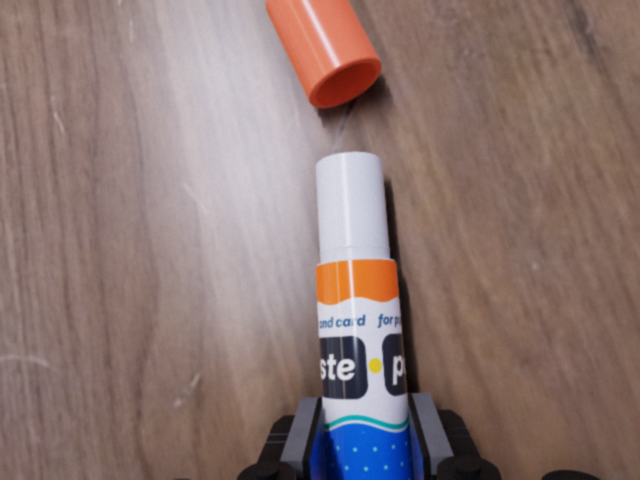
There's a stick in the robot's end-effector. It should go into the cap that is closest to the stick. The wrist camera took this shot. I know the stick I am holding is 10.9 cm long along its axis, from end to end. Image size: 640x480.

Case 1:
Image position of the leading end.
(348, 164)
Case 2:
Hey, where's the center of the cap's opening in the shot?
(345, 85)
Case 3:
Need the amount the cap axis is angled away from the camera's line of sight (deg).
65°
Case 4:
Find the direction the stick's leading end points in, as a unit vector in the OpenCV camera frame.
[-0.05, -0.98, 0.20]
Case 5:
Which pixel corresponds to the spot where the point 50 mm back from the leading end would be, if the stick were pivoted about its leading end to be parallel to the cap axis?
(420, 312)
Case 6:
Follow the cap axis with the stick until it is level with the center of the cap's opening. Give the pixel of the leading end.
(318, 101)
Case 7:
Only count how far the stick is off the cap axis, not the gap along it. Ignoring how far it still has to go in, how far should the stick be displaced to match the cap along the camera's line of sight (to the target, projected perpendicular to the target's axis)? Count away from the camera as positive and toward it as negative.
-1 mm
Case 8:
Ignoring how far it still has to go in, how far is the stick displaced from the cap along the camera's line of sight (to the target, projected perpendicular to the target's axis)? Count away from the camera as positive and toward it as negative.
+1 mm
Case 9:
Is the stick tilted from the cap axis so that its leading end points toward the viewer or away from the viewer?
away
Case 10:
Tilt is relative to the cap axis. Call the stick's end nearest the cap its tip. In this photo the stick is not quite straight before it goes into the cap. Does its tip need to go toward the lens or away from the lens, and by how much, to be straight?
Toward the lens, 6°
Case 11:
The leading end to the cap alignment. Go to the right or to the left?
right
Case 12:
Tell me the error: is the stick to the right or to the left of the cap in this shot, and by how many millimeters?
To the left, 10 millimeters
